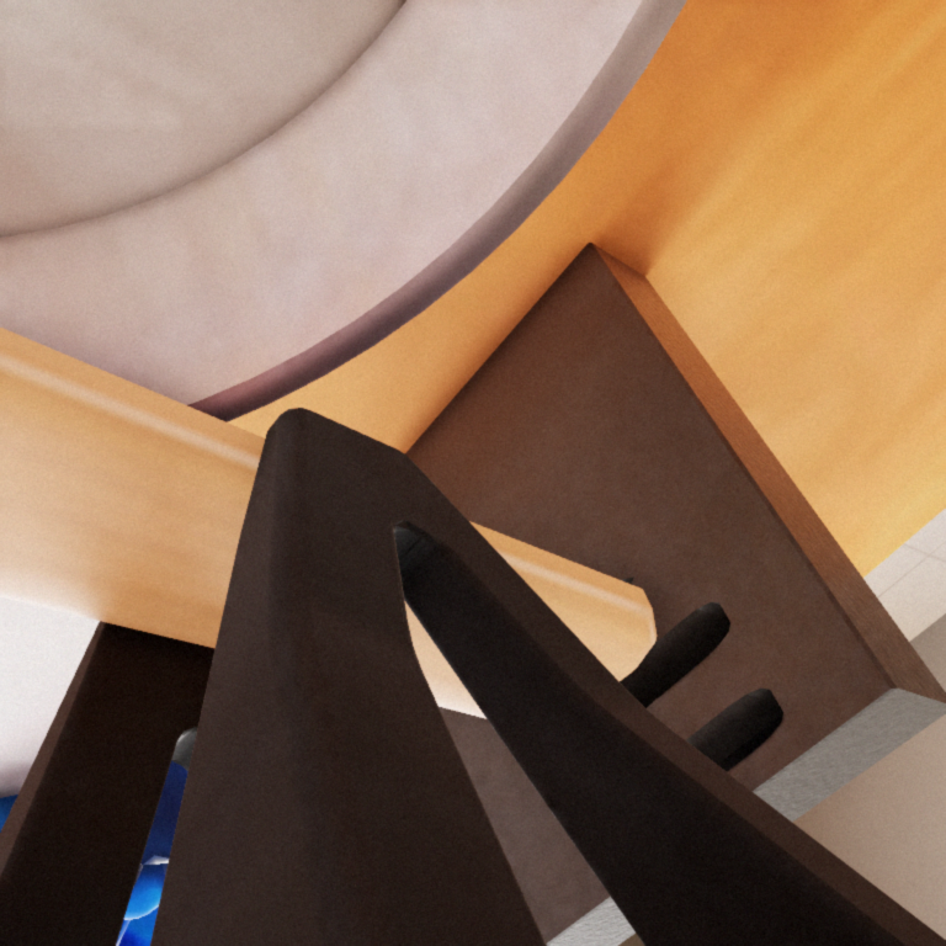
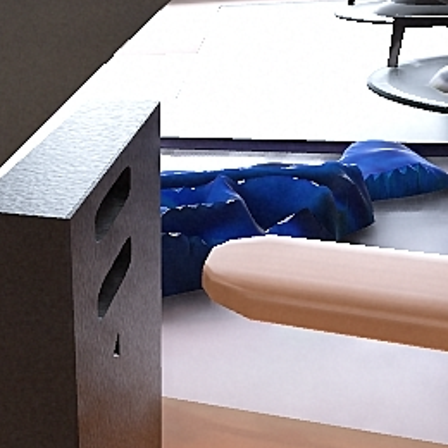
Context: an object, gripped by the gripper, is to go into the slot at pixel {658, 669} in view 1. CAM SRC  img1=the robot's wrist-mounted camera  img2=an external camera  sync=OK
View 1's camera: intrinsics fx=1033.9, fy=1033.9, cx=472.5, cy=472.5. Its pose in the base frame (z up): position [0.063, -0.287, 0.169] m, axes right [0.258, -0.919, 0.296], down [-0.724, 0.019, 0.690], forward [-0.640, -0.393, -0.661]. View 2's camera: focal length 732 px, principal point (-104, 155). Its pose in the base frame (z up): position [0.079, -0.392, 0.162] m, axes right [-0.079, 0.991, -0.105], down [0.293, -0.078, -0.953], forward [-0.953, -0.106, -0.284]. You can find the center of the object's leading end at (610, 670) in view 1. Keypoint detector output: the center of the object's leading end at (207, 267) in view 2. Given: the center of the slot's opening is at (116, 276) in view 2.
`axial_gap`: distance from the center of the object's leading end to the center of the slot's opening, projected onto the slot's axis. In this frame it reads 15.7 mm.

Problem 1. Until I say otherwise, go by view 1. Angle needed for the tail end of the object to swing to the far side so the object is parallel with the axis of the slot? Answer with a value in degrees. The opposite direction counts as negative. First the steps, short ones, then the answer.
If it were straight, the object would be seen about 41° from end-on
It's seen about 38° from end-on
Its tail end leans 41 - 38 = 3° to the near side, so its leading end points to the far side
=> 3

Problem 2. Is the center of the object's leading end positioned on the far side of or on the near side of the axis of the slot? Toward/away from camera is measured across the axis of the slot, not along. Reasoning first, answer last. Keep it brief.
View 1: leading end at (610, 670), slot at (658, 669)
View 2: leading end at (207, 267), slot at (116, 276)
Let g be the gap along the axis, d the offset away from view 1's camera, and s the offset downward in view 1
s ≈ 1.8 mm
In view 1 it looks 5.8 mm out along the axis: 0.63 g + 0.78 d - 0.01 s = 5.8
In view 2 it looks 14.5 mm out along the axis: 0.98 g + 0.2 d + 0.07 s = 14.5
Solving: g = 15.7 mm, d = -5.3 mm
=> near side

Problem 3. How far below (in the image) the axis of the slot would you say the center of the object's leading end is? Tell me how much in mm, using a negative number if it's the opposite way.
1.8

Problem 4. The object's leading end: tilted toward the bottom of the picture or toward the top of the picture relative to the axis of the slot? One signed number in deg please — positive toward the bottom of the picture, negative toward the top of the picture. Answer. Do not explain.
1

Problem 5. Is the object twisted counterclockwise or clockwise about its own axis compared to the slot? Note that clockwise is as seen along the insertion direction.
clockwise

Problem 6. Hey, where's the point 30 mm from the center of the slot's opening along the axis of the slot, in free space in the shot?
(508, 629)

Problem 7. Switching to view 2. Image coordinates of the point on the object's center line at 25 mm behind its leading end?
(388, 287)

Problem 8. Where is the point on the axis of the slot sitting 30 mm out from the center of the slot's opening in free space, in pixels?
(304, 300)

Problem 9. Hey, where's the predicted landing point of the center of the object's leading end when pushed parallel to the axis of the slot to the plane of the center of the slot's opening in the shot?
(112, 256)

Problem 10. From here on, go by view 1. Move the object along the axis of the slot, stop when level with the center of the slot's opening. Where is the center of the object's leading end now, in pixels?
(684, 689)

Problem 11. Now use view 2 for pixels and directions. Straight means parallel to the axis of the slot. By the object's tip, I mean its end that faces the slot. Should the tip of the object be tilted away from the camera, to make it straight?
No

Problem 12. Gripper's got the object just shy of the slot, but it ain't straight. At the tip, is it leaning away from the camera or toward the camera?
Away
